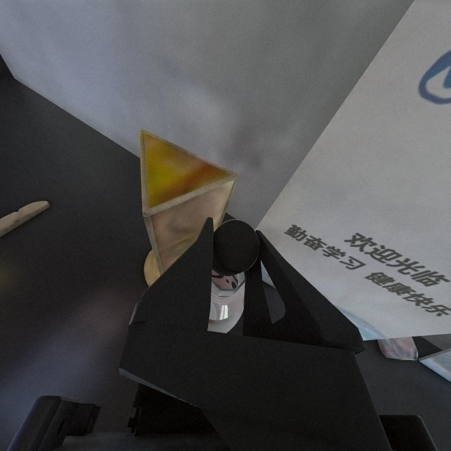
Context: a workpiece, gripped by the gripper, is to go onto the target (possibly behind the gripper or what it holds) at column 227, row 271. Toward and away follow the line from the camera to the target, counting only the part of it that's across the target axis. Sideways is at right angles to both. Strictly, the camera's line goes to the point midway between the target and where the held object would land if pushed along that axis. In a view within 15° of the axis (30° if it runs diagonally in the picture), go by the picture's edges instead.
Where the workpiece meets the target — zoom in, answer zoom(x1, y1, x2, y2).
zoom(170, 190, 280, 300)
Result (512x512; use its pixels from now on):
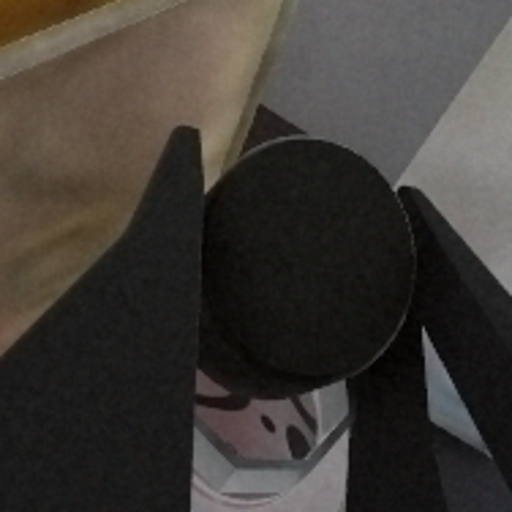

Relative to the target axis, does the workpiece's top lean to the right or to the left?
right

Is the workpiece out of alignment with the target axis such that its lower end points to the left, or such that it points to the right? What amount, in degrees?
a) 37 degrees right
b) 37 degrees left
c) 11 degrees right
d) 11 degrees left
d

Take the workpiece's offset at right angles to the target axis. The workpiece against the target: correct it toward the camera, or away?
toward the camera

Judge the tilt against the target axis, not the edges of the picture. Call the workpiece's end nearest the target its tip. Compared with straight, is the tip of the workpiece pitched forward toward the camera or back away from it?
The tip is pitched back away from the camera.

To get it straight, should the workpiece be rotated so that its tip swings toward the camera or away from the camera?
Toward the camera
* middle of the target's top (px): (269, 377)
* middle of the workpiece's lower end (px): (272, 280)
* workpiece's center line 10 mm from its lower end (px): (296, 265)
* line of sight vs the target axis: 24 degrees
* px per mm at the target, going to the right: 7.1
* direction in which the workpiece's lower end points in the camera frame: [-0.30, 0.31, 0.90]
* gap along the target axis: 8 mm
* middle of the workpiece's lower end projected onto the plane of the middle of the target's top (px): (259, 303)
